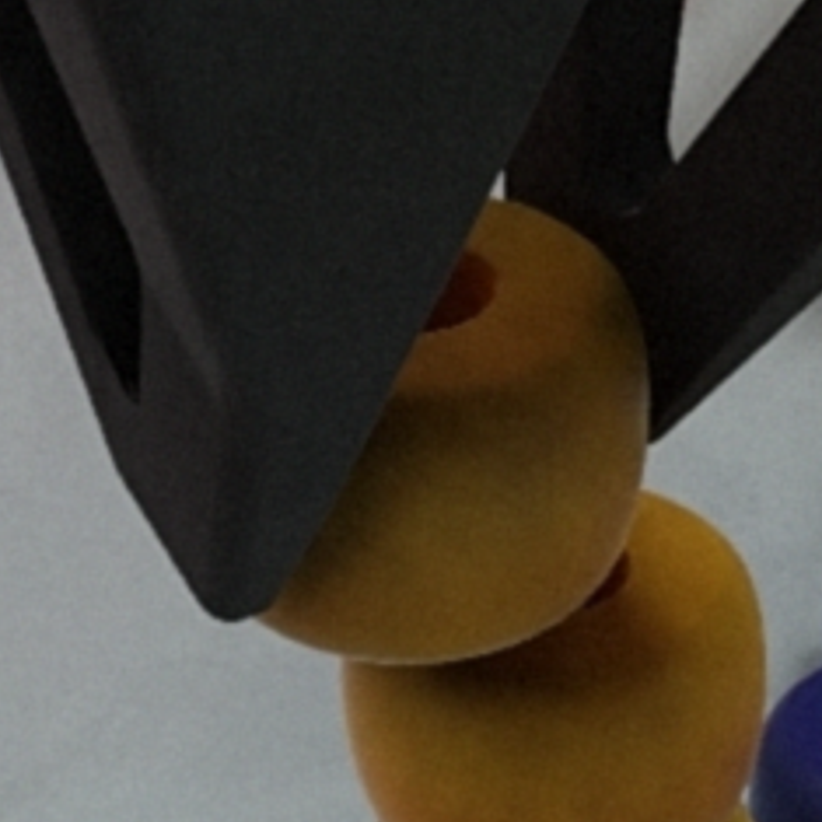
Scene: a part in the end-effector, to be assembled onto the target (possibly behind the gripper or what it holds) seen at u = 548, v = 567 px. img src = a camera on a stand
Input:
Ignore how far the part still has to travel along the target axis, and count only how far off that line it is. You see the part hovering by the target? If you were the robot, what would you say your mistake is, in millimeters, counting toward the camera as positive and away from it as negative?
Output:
+3 mm

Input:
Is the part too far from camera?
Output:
No

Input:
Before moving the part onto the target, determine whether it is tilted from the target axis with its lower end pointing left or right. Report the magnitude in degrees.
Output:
Left, 3°

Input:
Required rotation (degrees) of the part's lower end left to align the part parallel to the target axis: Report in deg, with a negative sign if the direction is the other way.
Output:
-3

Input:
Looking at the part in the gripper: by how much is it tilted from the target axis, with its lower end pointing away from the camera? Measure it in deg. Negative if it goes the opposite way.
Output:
+4

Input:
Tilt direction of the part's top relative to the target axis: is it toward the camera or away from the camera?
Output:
Toward

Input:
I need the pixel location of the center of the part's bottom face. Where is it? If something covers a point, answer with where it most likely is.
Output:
[411, 550]

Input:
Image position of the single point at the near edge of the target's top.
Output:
[559, 680]

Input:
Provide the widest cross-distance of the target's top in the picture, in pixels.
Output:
384 px

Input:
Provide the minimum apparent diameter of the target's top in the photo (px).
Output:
212 px

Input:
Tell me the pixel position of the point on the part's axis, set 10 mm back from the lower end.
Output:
[407, 413]

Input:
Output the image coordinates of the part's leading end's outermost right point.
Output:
[616, 544]

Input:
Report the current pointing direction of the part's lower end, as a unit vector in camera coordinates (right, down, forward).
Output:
[0.03, 0.69, 0.72]

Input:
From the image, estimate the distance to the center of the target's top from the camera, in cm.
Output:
14.5 cm

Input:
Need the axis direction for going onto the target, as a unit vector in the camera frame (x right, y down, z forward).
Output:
[0.08, 0.74, 0.67]

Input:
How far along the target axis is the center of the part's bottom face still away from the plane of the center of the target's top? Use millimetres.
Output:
4 mm

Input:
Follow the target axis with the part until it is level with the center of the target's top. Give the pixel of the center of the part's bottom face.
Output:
[415, 599]

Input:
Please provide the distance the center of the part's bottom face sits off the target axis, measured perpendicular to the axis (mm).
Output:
9 mm
